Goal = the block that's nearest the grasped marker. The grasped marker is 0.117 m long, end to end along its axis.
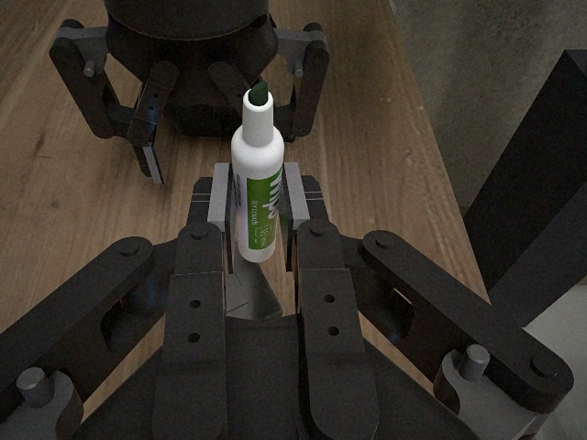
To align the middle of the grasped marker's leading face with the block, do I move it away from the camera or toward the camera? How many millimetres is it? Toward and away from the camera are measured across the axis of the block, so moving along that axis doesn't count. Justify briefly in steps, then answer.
Leading end at (256, 245), block at (216, 289)
Gap along the axis ≈ 28.9 mm
Pushed straight on, it lands at (257, 274)
Its miss has a component of 9.8 px away from the camera
Scale that way ≈ 1.63 px/mm
Offset = 9.8 / 1.63 = 6.0 mm
=> toward, 6.0 mm

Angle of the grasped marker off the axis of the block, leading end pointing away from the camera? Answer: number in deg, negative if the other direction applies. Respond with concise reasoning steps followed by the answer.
If it were straight, the grasped marker would be seen about 34° from end-on
It's seen about 20° from end-on
Its rear end leans 34 - 20 = 14° toward the camera, so its leading end points away from the camera
=> 14

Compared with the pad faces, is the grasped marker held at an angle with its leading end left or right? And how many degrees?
0°

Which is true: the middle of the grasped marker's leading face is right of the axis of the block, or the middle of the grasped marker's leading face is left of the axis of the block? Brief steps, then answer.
Leading end at (256, 245), block at (216, 289)
Gap along the axis ≈ 28.9 mm
Pushed straight on, it lands at (257, 274)
Its miss has a component of 42.2 px right
Scale that way ≈ 1.87 px/mm
Offset = 42.2 / 1.87 = 22.6 mm
=> right
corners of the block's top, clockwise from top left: (152, 269), (243, 234), (284, 310), (184, 355)
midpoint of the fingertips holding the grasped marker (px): (257, 194)
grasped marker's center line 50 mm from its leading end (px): (257, 201)
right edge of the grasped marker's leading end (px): (274, 243)
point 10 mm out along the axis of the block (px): (215, 280)
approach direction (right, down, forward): [-0.05, 0.60, 0.80]
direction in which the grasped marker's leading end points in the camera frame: [-0.08, 0.40, 0.91]
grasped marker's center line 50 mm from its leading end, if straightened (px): (254, 176)
